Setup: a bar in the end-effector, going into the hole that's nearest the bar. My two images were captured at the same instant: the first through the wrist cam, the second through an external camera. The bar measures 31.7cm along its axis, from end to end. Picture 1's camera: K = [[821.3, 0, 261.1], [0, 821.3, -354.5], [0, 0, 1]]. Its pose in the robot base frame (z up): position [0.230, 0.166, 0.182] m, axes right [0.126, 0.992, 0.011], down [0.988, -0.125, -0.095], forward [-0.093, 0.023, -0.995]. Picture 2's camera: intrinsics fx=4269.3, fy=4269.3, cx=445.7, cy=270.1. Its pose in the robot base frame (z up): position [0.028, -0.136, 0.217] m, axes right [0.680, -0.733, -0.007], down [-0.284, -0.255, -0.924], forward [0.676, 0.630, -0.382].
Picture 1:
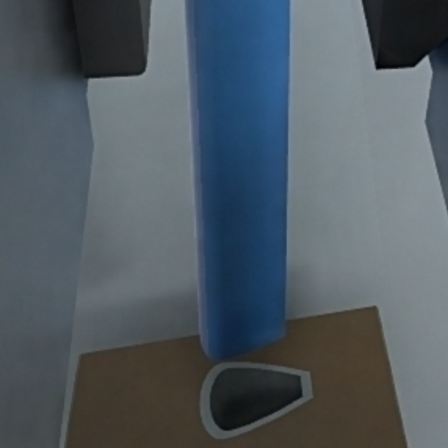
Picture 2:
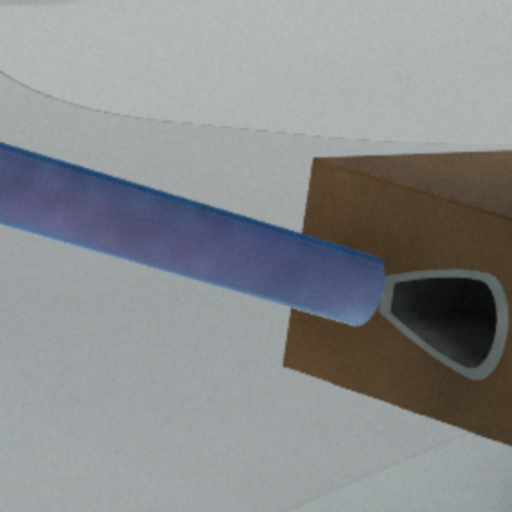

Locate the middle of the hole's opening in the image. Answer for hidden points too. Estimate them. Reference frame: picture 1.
(255, 393)
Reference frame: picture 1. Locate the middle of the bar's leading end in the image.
(242, 329)
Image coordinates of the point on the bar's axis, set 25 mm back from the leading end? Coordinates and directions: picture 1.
(240, 222)
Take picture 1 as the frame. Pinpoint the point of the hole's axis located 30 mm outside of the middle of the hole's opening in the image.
(232, 234)
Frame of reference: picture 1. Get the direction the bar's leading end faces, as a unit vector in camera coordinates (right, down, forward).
[0.00, 0.93, 0.38]
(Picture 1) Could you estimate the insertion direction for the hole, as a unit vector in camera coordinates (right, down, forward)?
[0.12, 0.98, 0.16]
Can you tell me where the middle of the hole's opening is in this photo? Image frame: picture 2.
(443, 314)
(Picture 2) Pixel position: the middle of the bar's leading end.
(340, 282)
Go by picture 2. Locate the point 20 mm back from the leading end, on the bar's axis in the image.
(203, 241)
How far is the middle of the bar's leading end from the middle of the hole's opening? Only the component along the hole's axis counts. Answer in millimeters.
17.5 mm
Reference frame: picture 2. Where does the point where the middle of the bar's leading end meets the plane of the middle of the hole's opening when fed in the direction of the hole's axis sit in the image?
(451, 274)
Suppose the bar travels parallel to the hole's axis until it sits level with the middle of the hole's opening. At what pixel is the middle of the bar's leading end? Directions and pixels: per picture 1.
(255, 423)
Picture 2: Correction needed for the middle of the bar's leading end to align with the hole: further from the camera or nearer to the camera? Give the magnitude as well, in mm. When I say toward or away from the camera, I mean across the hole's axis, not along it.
1.5 mm further
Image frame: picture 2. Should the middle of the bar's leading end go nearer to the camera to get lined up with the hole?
no
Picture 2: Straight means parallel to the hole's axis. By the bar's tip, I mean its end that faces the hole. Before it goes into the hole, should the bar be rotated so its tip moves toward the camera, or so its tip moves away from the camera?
It should be rotated so its tip moves away from the camera.
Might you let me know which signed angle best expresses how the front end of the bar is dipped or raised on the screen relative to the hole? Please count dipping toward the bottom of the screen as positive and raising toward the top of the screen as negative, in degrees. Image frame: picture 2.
+15°
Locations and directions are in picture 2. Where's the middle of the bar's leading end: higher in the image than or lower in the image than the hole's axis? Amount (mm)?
4.2 mm higher
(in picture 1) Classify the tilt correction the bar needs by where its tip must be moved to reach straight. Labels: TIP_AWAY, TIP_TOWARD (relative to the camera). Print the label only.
TIP_TOWARD
